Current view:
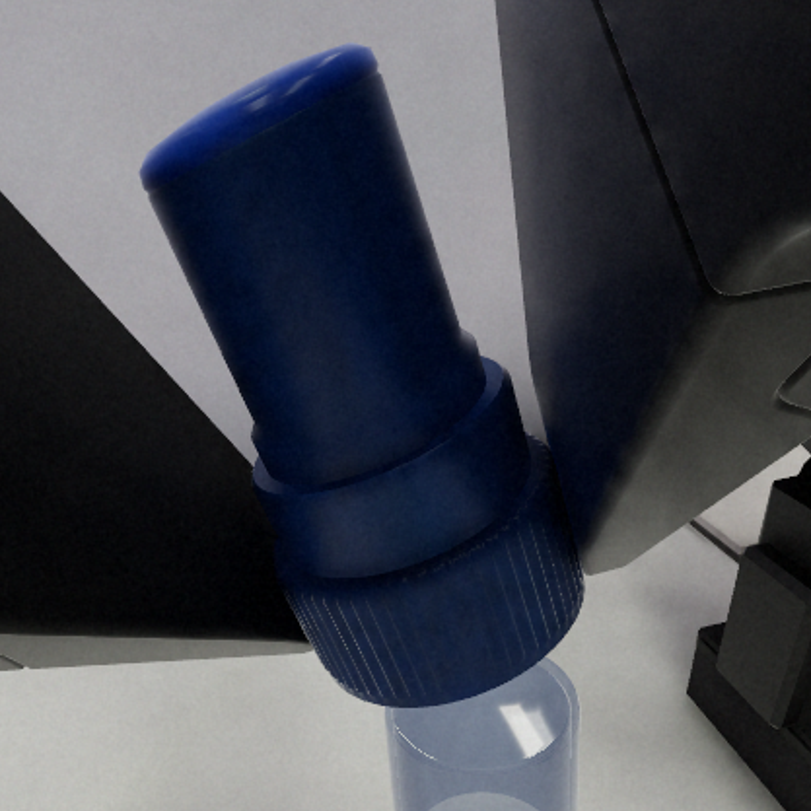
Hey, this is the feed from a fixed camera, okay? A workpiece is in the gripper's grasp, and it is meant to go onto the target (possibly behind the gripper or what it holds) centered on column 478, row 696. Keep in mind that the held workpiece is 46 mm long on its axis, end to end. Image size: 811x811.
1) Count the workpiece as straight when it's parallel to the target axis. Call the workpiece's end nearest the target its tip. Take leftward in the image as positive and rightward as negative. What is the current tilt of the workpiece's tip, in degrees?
-14°
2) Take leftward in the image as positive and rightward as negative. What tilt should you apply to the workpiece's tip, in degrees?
14°
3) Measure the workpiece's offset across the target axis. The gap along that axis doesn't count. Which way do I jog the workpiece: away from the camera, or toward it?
toward
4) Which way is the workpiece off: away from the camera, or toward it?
away
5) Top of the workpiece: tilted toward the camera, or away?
Toward
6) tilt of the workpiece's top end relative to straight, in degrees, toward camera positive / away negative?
+2°
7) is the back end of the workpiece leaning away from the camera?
no
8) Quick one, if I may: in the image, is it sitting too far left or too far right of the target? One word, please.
left
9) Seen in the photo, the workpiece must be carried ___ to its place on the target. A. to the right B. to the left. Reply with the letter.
A
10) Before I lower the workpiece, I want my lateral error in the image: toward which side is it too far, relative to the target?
The left.
